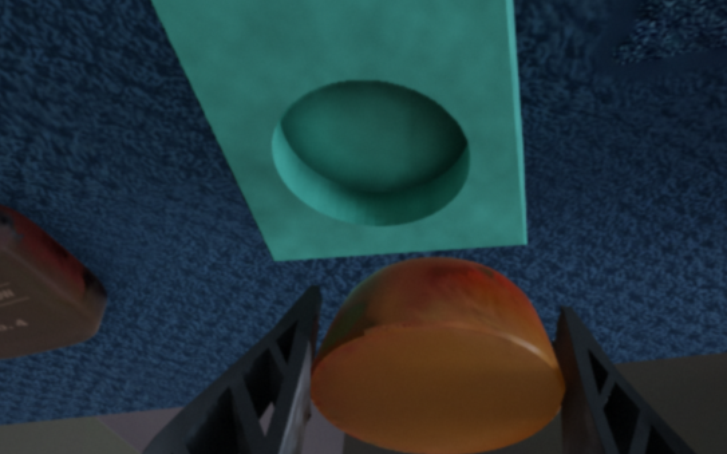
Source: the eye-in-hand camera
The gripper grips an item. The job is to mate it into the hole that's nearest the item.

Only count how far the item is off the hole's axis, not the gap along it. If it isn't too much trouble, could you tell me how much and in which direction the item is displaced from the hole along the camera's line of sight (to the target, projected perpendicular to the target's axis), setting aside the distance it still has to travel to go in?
2.6 mm toward the camera
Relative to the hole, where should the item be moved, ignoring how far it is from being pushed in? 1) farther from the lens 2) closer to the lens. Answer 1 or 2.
1
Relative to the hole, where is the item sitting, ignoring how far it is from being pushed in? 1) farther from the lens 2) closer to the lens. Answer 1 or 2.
2
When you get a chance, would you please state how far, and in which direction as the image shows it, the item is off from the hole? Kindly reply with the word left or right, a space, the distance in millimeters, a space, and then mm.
right 14.0 mm
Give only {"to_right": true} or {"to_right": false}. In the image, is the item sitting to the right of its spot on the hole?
{"to_right": true}
